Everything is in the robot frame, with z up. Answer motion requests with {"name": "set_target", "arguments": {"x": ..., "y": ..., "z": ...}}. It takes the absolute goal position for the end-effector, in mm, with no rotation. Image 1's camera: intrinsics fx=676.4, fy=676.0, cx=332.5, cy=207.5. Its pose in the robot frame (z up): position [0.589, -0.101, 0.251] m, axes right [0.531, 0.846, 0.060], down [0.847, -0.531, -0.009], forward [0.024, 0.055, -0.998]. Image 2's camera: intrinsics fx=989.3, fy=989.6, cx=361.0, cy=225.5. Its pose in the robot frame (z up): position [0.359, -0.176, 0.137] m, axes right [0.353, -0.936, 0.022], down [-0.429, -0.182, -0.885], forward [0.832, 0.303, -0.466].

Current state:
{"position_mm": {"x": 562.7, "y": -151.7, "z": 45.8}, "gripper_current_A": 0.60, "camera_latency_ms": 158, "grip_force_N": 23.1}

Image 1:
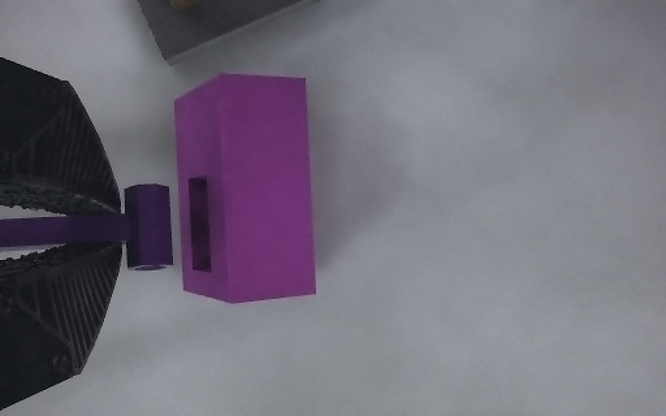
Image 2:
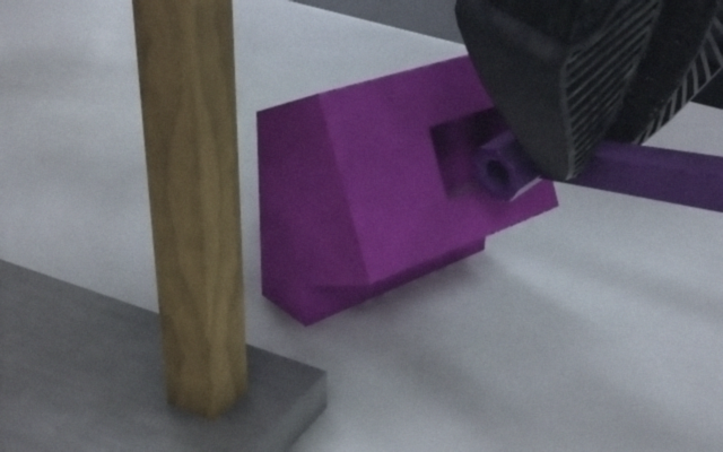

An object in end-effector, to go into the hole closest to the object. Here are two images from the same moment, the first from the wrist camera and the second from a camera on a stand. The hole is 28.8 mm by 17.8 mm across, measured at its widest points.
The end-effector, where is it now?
{"x": 562.7, "y": -151.7, "z": 45.8}
